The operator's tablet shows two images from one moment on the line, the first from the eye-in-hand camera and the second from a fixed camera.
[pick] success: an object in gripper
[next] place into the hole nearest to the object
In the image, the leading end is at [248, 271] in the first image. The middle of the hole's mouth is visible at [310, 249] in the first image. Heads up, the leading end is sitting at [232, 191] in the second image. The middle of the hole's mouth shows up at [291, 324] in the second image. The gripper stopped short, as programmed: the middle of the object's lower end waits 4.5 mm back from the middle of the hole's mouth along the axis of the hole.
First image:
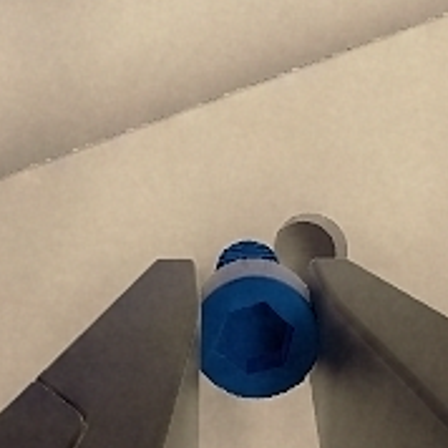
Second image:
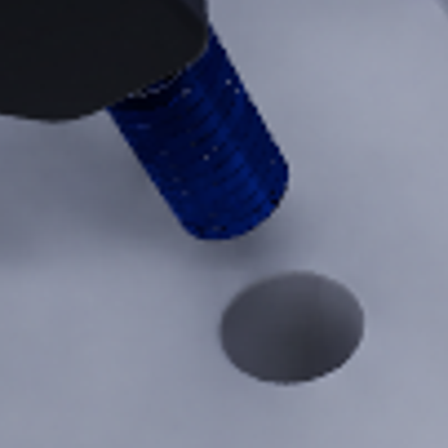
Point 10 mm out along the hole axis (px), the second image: [276, 220]
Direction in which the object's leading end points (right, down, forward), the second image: [0.26, 0.56, 0.79]
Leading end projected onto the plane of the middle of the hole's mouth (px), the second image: [240, 237]
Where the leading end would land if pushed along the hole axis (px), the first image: [247, 271]
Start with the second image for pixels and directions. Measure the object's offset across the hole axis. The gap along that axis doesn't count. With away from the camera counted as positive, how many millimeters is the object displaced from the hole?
8.3 mm
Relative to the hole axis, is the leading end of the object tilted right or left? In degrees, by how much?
Right, 14.8°
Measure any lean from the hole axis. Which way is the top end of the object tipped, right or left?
It's tipped left.
